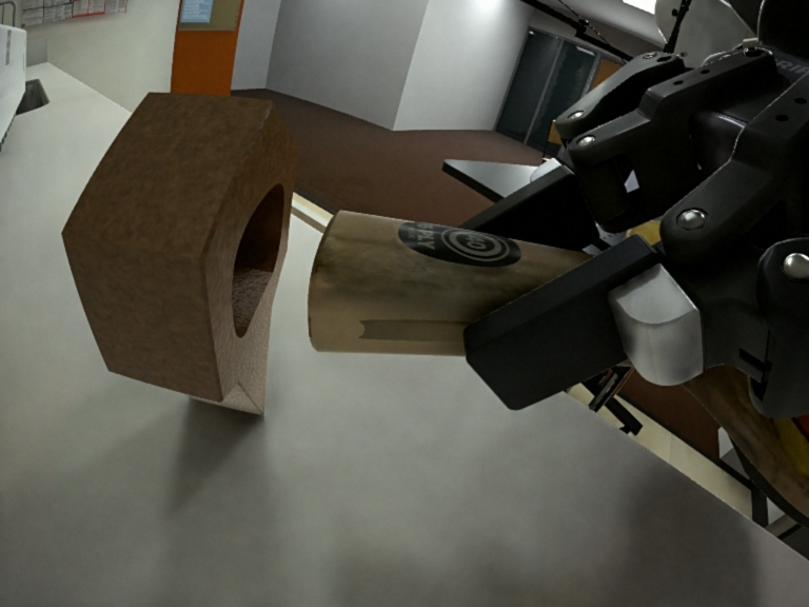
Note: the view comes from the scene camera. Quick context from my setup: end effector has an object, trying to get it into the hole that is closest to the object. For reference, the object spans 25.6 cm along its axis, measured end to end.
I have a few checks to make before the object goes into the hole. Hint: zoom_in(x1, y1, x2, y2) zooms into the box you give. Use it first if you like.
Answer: zoom_in(200, 40, 600, 440)
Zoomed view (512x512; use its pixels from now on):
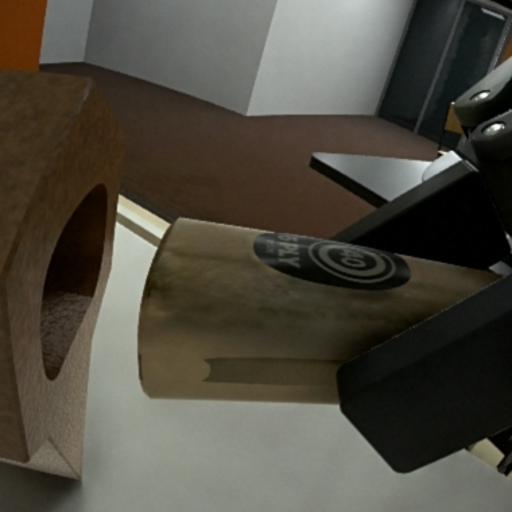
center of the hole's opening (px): [78, 272]
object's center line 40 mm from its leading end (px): [383, 328]
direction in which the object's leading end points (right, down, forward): [-0.99, -0.12, -0.04]
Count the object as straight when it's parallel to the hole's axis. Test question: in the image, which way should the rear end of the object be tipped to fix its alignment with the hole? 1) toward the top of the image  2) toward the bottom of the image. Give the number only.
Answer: 2
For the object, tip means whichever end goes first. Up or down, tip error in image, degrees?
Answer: Down 4.2°
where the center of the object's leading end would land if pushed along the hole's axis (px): [82, 285]
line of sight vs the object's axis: 79.2°
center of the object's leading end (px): [156, 299]
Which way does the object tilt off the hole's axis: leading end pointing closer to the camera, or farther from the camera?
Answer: farther
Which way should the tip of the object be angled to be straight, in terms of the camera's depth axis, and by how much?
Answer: Toward the camera, 7.0°
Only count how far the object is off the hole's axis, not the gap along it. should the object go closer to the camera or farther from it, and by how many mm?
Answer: closer to the camera, 5 mm
